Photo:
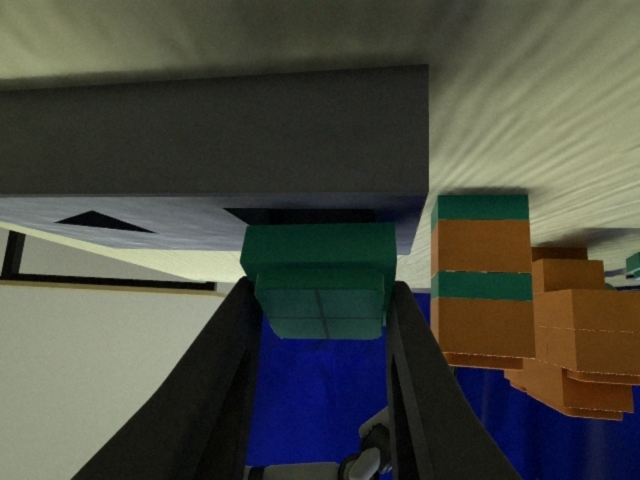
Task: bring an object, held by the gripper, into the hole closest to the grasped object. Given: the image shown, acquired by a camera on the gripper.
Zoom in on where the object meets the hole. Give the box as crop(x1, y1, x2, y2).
crop(150, 90, 540, 480)
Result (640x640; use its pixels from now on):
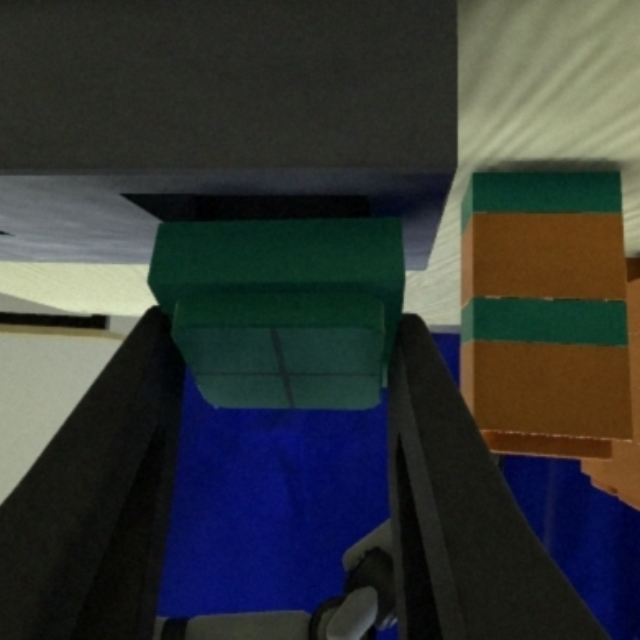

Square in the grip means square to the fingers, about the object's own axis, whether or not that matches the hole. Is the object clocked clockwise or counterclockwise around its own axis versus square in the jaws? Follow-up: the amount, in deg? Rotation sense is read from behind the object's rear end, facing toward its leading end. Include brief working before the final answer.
Across its leading end, its midline runs from (185, 285) to (396, 283)
Square in the fingers, that would run from (184, 281) to (396, 287)
So it's rolled about 4° counterclockwise
Final answer: 4° counterclockwise

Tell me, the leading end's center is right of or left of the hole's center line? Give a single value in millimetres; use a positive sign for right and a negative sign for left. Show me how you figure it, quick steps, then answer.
Leading end at (289, 284), hole at (263, 221)
Gap along the axis ≈ 9.2 mm
Pushed straight in, it lands at (291, 224)
Its miss has a component of 28.5 px right
Scale that way ≈ 6.62 px/mm
Offset = 28.5 / 6.62 = 4.3 mm
Final answer: 4.3

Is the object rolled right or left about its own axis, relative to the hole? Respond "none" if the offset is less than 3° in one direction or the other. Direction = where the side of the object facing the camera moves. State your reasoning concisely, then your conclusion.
Across its leading end, its midline runs from (185, 285) to (396, 283)
Matched to the hole, that would run from (186, 287) to (396, 280)
So it's rolled about 2° right
Final answer: none

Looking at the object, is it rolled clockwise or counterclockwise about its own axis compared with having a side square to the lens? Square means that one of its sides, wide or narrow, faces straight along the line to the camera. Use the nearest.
Counterclockwise

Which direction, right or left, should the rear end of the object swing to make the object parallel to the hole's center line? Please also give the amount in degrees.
1° right

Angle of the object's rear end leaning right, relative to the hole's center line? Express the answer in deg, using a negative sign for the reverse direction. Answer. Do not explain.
-1

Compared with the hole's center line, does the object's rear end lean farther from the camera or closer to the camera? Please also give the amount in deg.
25° closer

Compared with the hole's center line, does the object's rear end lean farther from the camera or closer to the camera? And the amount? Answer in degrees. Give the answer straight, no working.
25° closer
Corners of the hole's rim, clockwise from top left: (117, 193), (367, 193), (375, 243), (193, 241)
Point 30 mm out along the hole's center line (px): (252, 427)
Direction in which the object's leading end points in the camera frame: [0.06, -0.81, 0.58]
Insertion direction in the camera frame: [0.05, -0.98, 0.18]
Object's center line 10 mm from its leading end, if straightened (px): (285, 352)
